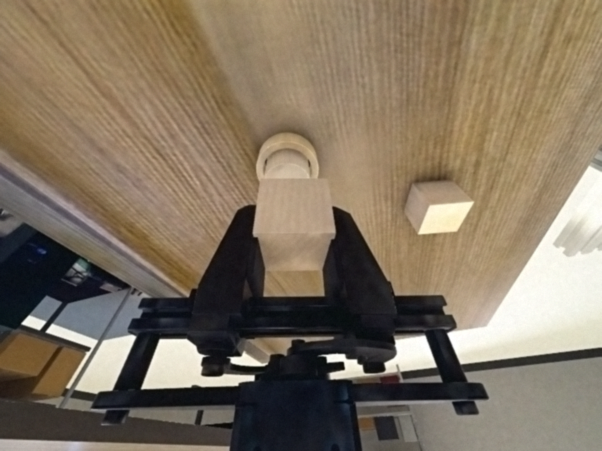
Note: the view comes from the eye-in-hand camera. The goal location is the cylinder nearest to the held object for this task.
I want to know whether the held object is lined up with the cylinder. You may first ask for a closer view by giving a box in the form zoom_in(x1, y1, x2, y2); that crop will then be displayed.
zoom_in(170, 40, 390, 260)
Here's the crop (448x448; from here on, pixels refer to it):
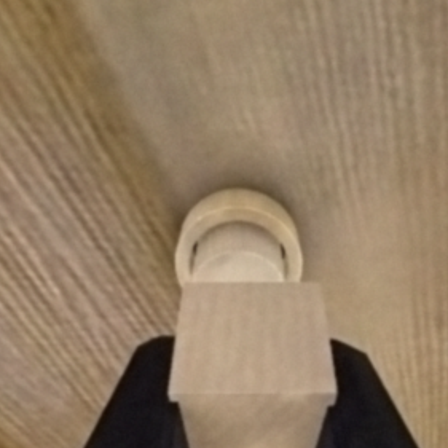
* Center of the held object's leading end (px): x=252, y=329
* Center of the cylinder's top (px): x=238, y=295
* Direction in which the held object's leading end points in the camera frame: [-0.02, -0.79, 0.61]
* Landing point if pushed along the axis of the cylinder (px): x=251, y=266
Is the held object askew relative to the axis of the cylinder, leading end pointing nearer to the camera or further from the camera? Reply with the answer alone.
Nearer
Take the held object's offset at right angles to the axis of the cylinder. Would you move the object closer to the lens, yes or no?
No
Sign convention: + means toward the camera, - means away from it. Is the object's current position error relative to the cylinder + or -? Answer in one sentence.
The error is +.
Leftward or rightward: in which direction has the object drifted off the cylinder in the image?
Rightward
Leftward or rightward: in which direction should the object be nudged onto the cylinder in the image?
Leftward
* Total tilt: 9.1°
